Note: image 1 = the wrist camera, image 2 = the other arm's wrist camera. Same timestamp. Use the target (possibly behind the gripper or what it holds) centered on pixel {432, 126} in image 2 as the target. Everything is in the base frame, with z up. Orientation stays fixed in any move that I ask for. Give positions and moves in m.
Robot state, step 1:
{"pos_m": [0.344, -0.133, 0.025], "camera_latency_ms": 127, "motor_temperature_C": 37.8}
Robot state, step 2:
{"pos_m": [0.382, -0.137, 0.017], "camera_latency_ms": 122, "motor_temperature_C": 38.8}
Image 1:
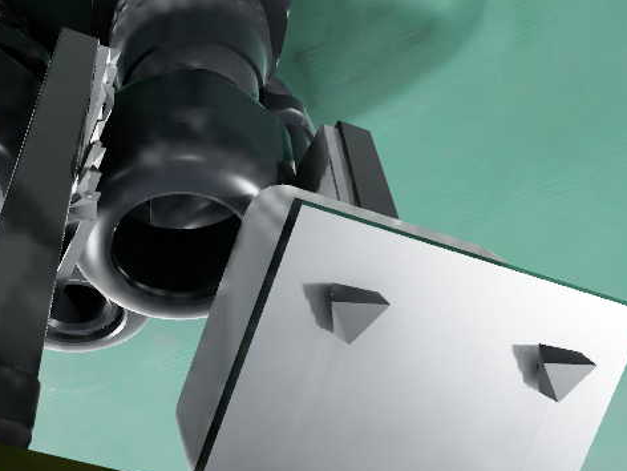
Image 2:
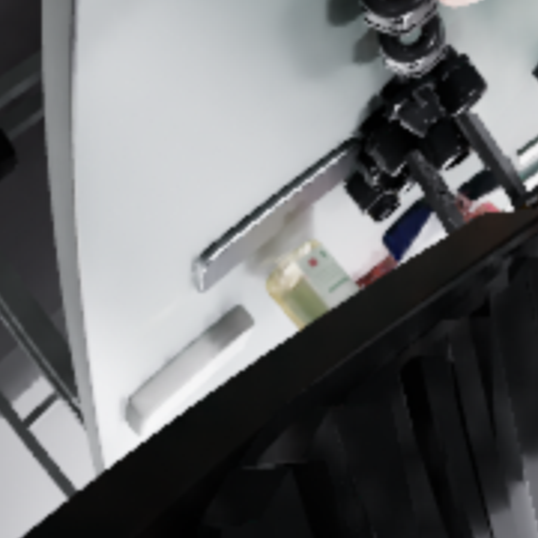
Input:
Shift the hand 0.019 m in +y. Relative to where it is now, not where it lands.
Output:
[0.000, 0.019, 0.000]
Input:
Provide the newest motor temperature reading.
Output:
38.8 C
